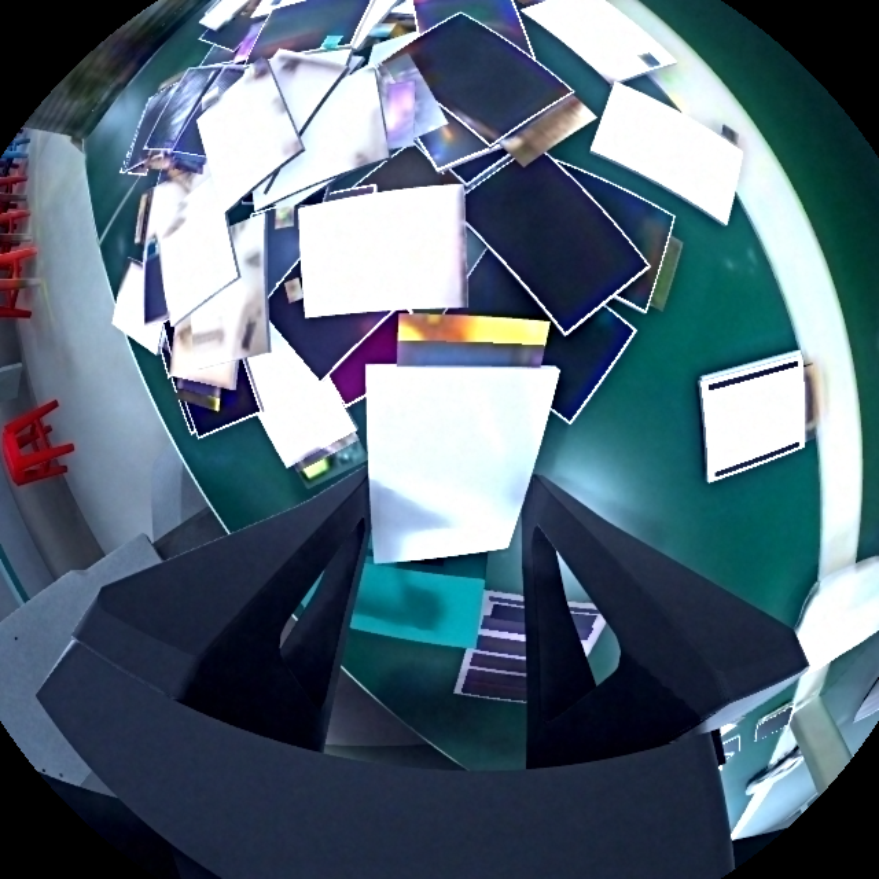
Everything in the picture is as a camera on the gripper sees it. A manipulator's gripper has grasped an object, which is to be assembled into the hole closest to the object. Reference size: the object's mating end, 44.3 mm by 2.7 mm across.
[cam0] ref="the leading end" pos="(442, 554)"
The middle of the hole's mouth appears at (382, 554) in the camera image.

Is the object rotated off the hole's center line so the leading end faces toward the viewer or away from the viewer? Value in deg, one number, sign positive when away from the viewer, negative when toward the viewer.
1
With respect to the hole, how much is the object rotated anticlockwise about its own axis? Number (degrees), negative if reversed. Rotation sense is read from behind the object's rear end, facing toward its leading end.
22
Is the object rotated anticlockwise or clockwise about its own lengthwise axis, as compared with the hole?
anticlockwise
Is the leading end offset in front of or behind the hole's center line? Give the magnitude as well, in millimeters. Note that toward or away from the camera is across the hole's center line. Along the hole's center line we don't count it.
in front, 12 mm
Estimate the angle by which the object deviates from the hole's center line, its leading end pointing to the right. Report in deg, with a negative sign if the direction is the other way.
-7
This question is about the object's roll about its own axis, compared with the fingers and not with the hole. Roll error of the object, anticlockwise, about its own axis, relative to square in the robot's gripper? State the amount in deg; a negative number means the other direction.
16
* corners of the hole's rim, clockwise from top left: (327, 541), (444, 559), (442, 566), (324, 547)
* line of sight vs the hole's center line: 39°
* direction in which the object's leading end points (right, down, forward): [-0.09, 0.83, 0.55]
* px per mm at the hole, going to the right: 2.8
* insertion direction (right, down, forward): [0.03, 0.83, 0.55]
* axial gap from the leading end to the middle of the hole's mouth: 11 mm
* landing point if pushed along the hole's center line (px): (443, 572)
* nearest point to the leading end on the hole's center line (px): (377, 535)
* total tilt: 7°
